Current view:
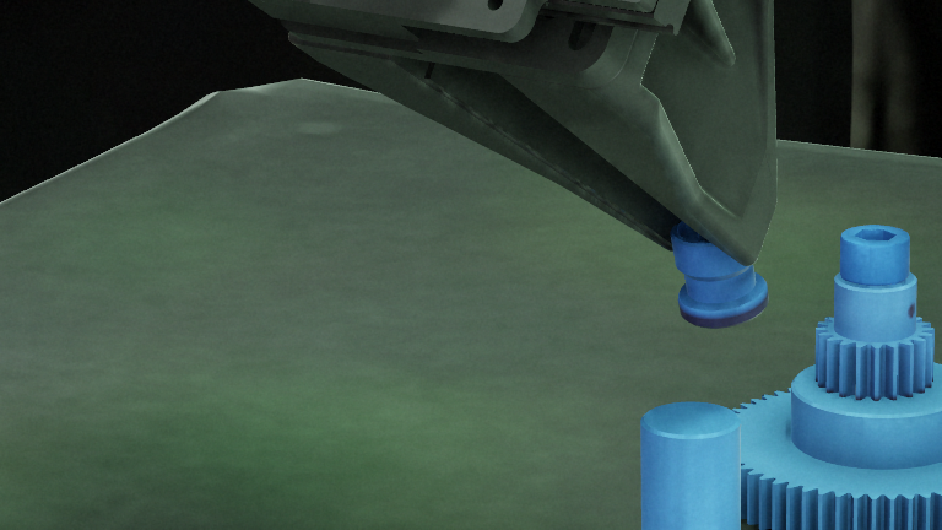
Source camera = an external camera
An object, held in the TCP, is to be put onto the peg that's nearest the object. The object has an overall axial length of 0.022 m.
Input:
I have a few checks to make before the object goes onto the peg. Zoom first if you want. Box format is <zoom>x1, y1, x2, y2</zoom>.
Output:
<zoom>560, 190, 900, 530</zoom>
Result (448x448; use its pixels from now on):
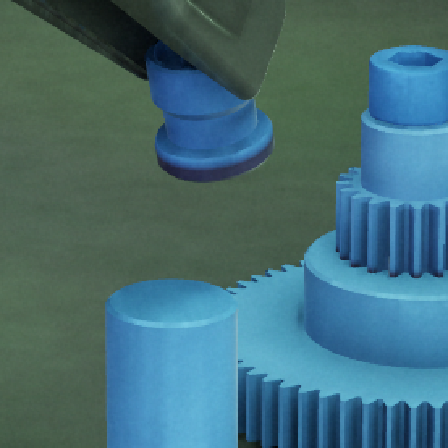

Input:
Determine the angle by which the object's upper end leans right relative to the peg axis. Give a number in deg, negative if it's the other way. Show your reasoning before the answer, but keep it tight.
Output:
Leading end at (216, 154)
10 mm back along its center line: (204, 82)
If it were straight, that would be at (216, 75)
The difference has a component of 12.1 px left
At about 8.34 px/mm, that's 12.1 / 8.34 = 1.5 mm
Its upper end leans asin(1.5 / 10) = 9° that way, so its leading end points right
=> -9

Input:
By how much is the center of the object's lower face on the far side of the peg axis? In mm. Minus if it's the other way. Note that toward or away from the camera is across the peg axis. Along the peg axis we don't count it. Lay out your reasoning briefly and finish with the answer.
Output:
Leading end at (216, 154), peg at (171, 300)
Gap along the axis ≈ 16.4 mm
Pushed straight on, it lands at (216, 281)
Its miss has a component of 19.7 px to the far side
Scale that way ≈ 2.9 px/mm
Offset = 19.7 / 2.9 = 6.8 mm
=> 6.8

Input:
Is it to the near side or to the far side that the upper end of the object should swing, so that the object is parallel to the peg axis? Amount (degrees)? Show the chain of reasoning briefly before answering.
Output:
Leading end at (216, 154)
10 mm back along its center line: (204, 82)
If it were straight, that would be at (216, 75)
The difference has a component of 4.4 px to the near side
At about 2.57 px/mm, that's 4.4 / 2.57 = 1.7 mm
Its upper end leans asin(1.7 / 10) = 10° that way, so its leading end points to the far side
=> 10° to the far side

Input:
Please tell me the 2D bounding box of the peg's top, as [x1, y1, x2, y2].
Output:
[105, 277, 238, 324]

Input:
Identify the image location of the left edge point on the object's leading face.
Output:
(157, 161)

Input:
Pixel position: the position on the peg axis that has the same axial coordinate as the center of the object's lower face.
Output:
(171, 172)
